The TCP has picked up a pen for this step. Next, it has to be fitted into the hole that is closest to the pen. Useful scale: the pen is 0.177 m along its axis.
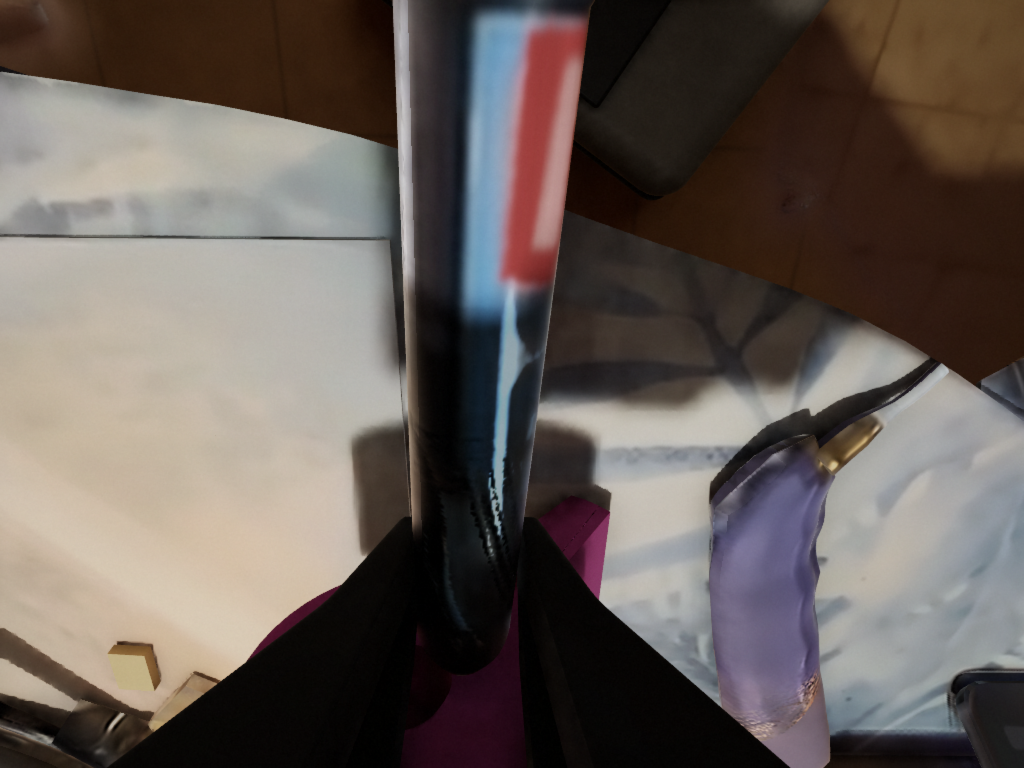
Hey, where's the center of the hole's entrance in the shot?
(403, 684)

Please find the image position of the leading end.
(461, 640)

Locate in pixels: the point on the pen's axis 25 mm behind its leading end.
(463, 554)

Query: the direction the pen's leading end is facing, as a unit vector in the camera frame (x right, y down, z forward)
[-0.06, 0.83, 0.55]

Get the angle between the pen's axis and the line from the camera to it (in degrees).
33.5 degrees

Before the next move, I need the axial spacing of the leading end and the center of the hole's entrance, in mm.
12.0 mm

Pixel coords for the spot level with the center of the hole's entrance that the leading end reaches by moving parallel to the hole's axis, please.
(461, 683)

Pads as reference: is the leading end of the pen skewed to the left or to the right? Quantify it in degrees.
left, 0.9 degrees

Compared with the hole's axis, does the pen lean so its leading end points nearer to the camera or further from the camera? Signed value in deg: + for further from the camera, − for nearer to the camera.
8.5

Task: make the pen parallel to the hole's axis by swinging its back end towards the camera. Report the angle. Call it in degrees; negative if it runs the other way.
-8.5
